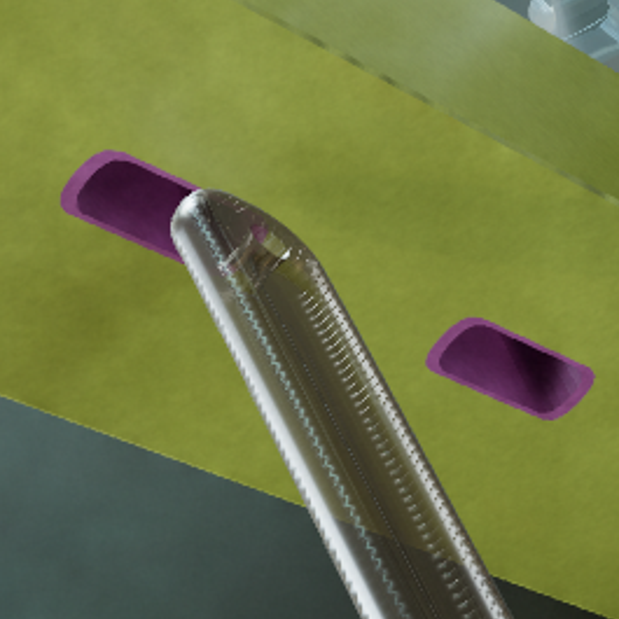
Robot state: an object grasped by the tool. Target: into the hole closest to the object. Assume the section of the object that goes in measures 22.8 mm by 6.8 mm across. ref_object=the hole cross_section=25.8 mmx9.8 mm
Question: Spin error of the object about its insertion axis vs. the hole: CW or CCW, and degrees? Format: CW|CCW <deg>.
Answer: CW 2
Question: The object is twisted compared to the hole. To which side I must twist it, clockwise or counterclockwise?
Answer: Counterclockwise
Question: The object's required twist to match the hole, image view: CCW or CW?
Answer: CCW
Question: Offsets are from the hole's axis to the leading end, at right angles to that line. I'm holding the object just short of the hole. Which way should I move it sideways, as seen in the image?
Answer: Left.
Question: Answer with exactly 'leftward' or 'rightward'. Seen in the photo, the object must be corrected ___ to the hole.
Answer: leftward
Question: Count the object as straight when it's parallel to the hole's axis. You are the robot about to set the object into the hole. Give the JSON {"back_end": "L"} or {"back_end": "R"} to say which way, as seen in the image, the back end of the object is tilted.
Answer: {"back_end": "R"}
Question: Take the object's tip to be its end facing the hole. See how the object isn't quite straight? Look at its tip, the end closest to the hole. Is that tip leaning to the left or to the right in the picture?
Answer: Left
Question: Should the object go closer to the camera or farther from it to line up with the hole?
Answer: Farther
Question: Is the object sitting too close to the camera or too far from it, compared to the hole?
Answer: Too close
